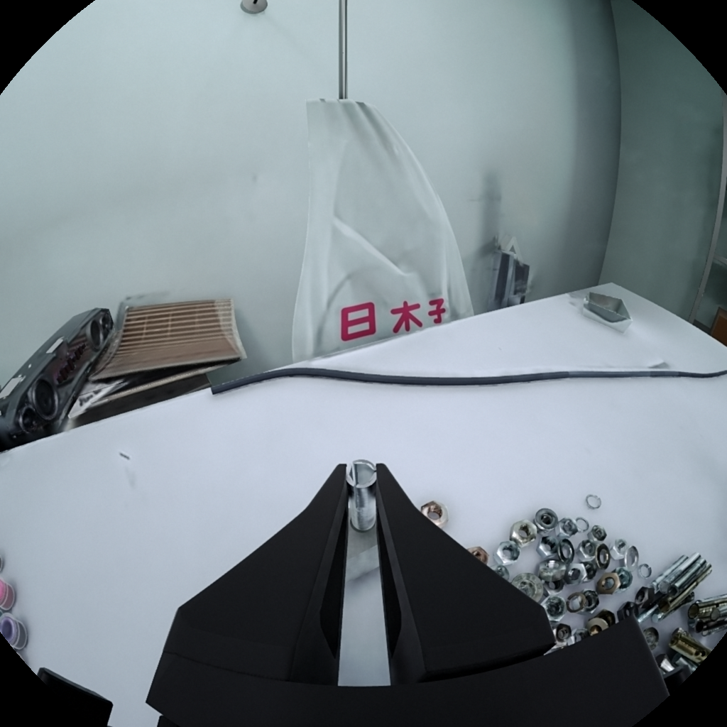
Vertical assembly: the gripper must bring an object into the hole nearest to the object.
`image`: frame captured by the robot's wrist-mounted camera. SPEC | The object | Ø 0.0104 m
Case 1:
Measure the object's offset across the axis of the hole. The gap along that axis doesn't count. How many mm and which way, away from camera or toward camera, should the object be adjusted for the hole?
2.6 mm away from the camera.
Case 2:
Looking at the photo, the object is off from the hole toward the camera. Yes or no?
Yes
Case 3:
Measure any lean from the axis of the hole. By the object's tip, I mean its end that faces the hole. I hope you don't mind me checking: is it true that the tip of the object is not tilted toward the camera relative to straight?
Yes
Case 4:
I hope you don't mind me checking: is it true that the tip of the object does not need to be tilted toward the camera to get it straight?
No
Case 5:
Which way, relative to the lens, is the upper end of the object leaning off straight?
Toward the lens
